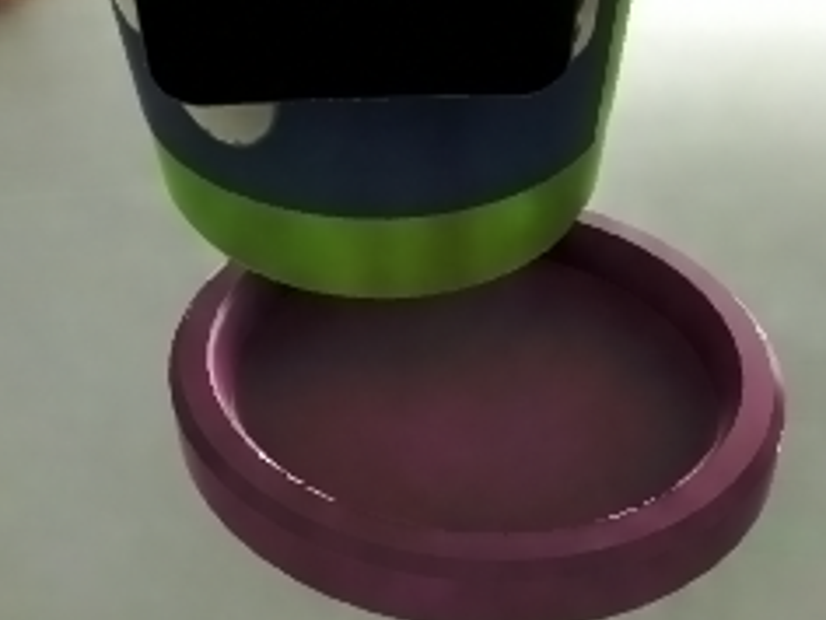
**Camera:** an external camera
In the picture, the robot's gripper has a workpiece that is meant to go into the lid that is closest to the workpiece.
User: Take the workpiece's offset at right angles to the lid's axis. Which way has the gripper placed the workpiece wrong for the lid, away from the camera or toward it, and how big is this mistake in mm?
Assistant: Away from the camera, 12.3 mm.
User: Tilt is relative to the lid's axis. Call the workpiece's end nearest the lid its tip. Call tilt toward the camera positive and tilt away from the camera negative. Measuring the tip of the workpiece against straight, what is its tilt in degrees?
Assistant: -6.0°
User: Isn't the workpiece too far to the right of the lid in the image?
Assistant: No
